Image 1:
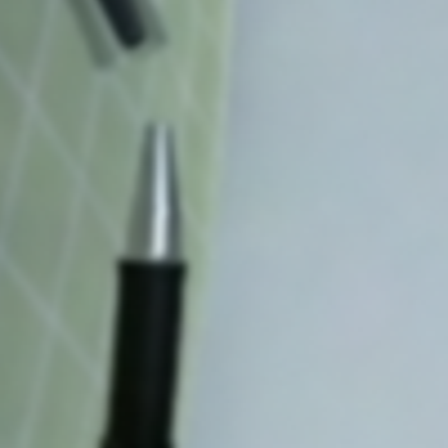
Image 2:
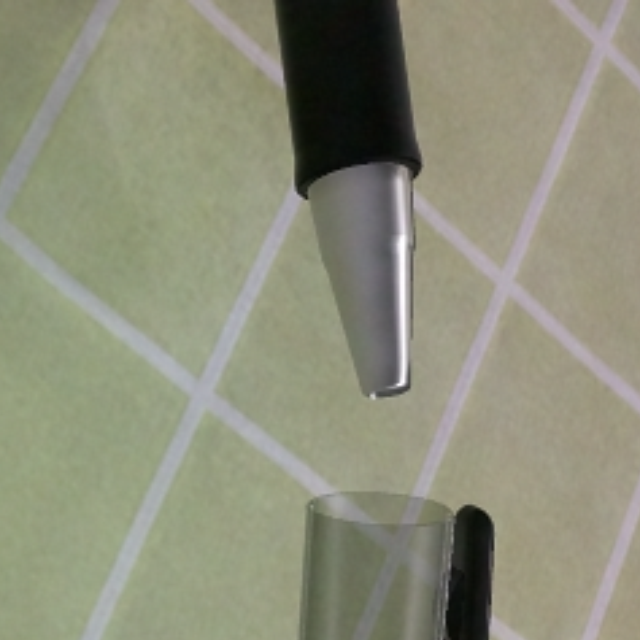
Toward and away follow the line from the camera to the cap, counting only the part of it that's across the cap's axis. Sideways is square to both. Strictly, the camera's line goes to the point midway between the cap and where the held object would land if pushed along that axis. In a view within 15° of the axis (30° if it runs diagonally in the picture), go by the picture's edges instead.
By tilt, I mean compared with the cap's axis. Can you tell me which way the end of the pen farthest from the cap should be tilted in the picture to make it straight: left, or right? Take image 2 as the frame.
Right

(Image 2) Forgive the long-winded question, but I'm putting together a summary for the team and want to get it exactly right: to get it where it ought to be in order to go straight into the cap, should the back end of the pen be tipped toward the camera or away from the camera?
Toward
